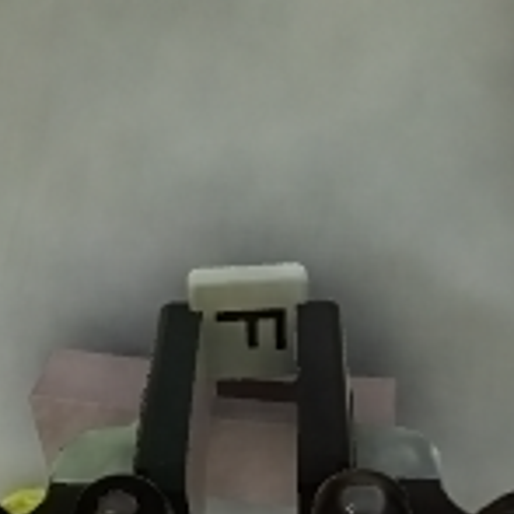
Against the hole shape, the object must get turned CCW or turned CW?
CW
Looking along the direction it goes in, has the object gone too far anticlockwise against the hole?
Yes
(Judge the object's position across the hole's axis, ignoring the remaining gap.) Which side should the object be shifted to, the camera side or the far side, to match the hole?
The far side, 5.9 mm.
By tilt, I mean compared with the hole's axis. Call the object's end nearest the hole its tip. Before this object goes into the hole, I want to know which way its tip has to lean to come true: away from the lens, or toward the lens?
Away from the lens
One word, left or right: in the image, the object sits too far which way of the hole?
left
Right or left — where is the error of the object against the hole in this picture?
Left
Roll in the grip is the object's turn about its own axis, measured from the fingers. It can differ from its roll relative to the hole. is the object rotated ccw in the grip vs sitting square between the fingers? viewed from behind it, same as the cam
yes
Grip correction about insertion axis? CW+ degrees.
+6°
